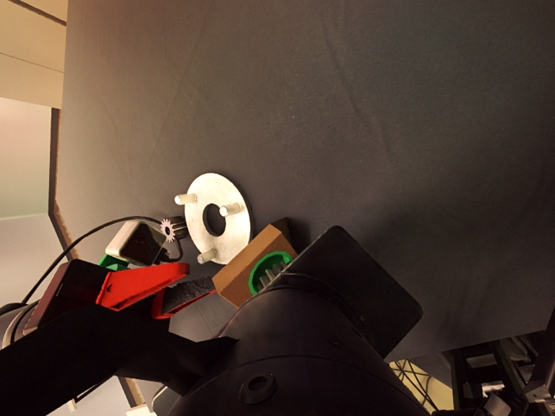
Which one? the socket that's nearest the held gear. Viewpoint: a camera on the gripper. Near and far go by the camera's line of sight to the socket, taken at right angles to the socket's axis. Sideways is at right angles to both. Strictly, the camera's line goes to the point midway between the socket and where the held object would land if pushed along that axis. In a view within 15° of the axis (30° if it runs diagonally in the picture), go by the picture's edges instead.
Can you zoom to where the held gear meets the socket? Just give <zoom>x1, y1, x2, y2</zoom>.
<zoom>240, 230, 340, 330</zoom>
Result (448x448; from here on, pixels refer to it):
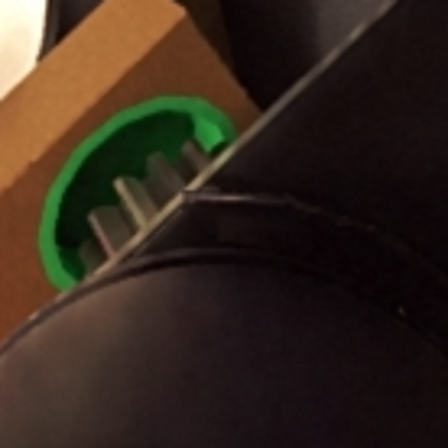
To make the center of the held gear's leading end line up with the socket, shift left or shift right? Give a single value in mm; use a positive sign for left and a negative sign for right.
1.3
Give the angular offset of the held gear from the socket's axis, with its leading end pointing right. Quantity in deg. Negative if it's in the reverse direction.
7
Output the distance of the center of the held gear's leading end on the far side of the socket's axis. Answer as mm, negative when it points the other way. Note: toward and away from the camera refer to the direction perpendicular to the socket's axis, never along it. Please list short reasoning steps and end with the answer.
Leading end at x=172, y=220, socket at x=147, y=202
Gap along the axis ≈ 7.0 mm
Pushed straight in, it lands at x=156, y=202
Its miss has a component of 6.0 px to the far side
Scale that way ≈ 3.23 px/mm
Offset = 6.0 / 3.23 = 1.9 mm
So: 1.9
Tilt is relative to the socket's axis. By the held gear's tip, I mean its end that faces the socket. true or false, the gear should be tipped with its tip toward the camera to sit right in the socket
false
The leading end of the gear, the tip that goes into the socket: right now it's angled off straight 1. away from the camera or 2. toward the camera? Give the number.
2
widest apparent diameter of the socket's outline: 209 px
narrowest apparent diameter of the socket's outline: 142 px
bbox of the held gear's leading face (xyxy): [78, 138, 258, 300]
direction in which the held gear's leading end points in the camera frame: [-0.44, -0.38, 0.81]
